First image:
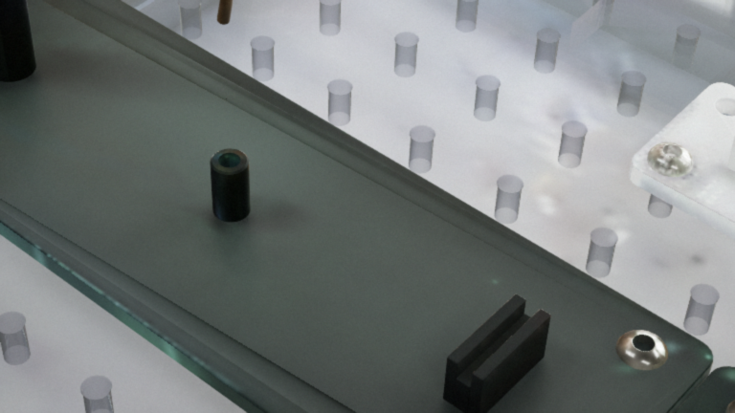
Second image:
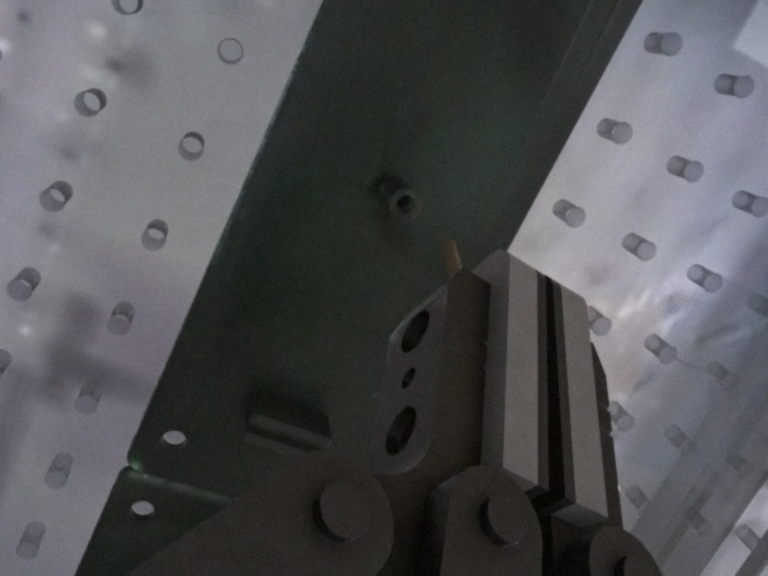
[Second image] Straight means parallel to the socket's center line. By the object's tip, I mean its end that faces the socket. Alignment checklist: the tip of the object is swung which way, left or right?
right
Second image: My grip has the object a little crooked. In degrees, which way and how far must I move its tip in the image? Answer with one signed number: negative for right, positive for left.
6°
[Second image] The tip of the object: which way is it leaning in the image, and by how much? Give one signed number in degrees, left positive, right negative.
-6°
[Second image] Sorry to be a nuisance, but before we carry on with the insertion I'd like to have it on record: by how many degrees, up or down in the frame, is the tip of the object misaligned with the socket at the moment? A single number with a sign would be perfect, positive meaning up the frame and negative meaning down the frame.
+11°
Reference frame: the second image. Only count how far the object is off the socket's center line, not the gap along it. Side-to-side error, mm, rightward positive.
1.6 mm
